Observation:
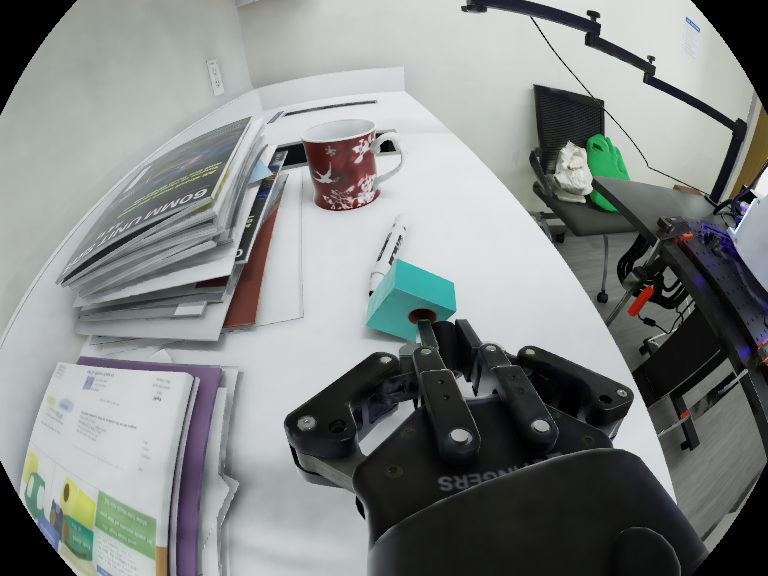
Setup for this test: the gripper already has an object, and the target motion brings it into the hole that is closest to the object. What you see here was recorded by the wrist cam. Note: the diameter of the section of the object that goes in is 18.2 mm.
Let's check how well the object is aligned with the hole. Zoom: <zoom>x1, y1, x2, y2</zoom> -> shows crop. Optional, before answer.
<zoom>380, 270, 490, 380</zoom>
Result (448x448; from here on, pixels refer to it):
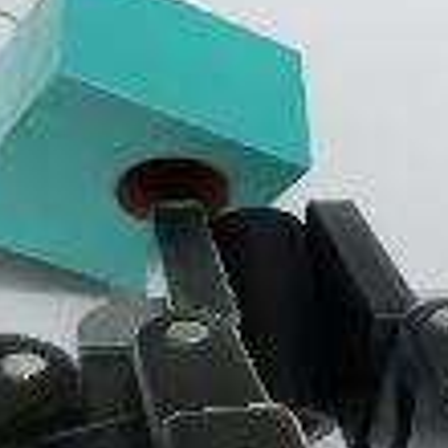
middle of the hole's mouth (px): (173, 193)
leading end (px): (250, 233)
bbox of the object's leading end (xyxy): [196, 205, 304, 260]
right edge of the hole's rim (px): (231, 191)
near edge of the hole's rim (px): (171, 156)
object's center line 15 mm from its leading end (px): (262, 322)
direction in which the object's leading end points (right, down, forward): [-0.01, -0.78, 0.62]
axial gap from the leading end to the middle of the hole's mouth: 12 mm
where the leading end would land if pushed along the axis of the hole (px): (248, 173)
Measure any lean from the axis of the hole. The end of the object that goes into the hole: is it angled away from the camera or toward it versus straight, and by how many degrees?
Toward the camera, 5°
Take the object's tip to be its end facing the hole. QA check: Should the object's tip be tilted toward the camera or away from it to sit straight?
The tip should be tilted 5° away from the camera.
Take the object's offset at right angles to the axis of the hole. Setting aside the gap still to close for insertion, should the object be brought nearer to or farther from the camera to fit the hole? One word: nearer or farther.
farther
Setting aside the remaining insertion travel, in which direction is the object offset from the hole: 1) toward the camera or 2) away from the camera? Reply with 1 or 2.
1
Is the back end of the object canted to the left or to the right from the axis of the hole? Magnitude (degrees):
5° right
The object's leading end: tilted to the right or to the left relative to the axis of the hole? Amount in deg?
5° left
